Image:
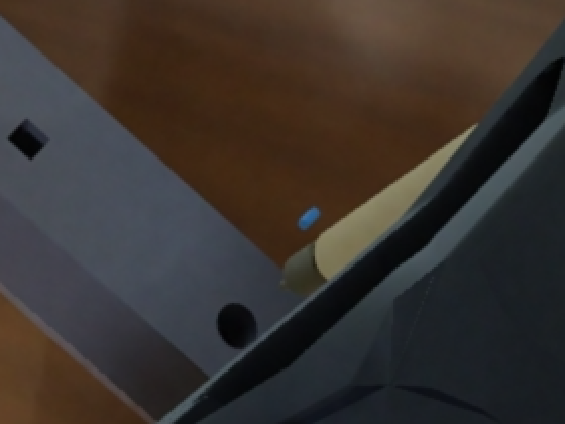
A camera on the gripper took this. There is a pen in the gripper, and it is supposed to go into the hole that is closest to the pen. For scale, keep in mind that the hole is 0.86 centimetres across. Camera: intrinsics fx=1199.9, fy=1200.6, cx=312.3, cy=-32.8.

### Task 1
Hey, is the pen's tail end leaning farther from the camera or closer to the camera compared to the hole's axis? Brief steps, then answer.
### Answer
If it were straight, the pen would be seen about 36° from end-on
It's seen about 31° from end-on
Its tail end leans 36 - 31 = 5° closer to the camera, so its leading end points farther from the camera
=> closer

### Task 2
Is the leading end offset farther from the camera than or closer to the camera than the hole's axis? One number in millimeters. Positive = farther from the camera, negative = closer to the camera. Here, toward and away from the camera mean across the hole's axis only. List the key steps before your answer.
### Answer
Leading end at (282, 287), hole at (237, 325)
Gap along the axis ≈ 30.4 mm
Pushed straight in, it lands at (198, 342)
Its miss has a component of 42.1 px closer to the camera
Scale that way ≈ 4.65 px/mm
Offset = 42.1 / 4.65 = 9.1 mm
=> -9.1

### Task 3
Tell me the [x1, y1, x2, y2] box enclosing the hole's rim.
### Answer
[216, 303, 257, 348]

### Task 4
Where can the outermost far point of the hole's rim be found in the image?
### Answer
(253, 315)

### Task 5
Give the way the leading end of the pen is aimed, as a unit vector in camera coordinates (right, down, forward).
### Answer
[-0.45, 0.49, 0.75]

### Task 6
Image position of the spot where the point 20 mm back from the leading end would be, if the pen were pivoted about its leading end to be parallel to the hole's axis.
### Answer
(347, 244)

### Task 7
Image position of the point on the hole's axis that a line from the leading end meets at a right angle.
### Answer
(322, 270)

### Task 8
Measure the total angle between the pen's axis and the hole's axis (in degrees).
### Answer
6
